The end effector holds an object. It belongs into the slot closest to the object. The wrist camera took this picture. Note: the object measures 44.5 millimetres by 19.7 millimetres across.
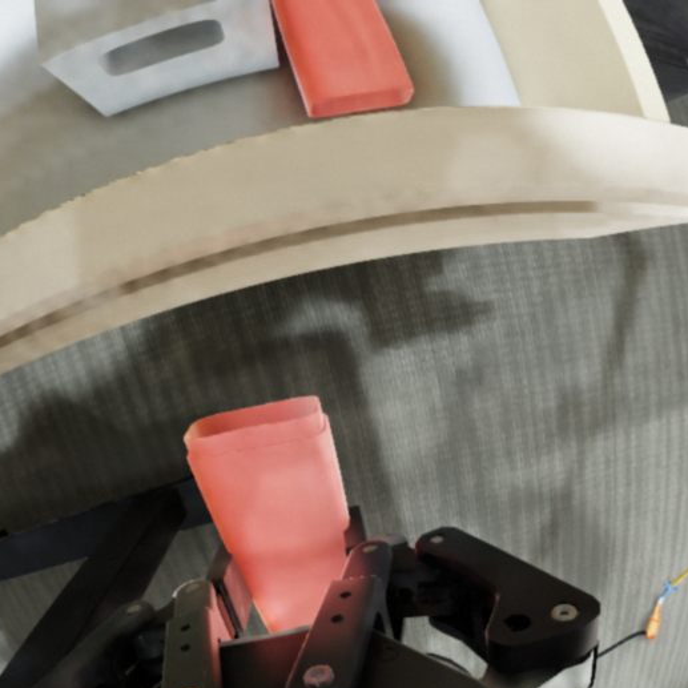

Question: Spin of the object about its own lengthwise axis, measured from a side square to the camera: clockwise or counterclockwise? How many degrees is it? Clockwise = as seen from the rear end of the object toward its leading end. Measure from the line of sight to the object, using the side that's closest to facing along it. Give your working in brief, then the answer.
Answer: Across its leading end, its midline runs from (187, 430) to (318, 403)
Square to the camera, that would run from (184, 438) to (316, 396)
So it's rolled about 16° counterclockwise
Final answer: 16° counterclockwise

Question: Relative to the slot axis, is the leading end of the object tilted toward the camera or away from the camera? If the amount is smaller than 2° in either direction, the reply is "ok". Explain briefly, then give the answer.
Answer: Leading end at (250, 416)
50 mm back along its center line: (290, 543)
If it were straight, that would be at (285, 560)
The difference has a component of 12.2 px away from the camera
At about 1.33 px/mm, that's 12.2 / 1.33 = 9.2 mm
Its rear end leans asin(9.2 / 50) = 11° that way, so its leading end points toward the camera
Final answer: Toward

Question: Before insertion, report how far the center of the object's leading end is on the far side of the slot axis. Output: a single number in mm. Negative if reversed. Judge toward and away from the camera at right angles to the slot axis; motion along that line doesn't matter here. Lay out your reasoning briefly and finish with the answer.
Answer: Leading end at (250, 416), slot at (161, 47)
Gap along the axis ≈ 143.9 mm
Pushed straight in, it lands at (157, 10)
Its miss has a component of 37.0 px toward the camera
Scale that way ≈ 1.49 px/mm
Offset = 37.0 / 1.49 = 24.8 mm
Final answer: -24.8

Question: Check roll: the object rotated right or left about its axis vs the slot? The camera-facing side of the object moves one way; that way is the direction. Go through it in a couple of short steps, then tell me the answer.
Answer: Across its leading end, its midline runs from (187, 430) to (318, 403)
Matched to the slot, that would run from (186, 433) to (318, 400)
So it's rolled about 5° left
Final answer: Left

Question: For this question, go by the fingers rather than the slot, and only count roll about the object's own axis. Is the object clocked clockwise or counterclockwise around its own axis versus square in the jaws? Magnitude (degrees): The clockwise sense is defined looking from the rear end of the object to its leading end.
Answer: 6° counterclockwise

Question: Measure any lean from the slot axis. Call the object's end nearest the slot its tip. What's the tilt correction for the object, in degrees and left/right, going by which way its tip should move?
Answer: 4° right

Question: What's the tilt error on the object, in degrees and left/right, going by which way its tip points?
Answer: 4° left

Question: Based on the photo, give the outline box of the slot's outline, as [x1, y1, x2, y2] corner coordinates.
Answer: [98, 19, 224, 75]

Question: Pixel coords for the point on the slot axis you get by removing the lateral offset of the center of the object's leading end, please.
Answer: (242, 405)
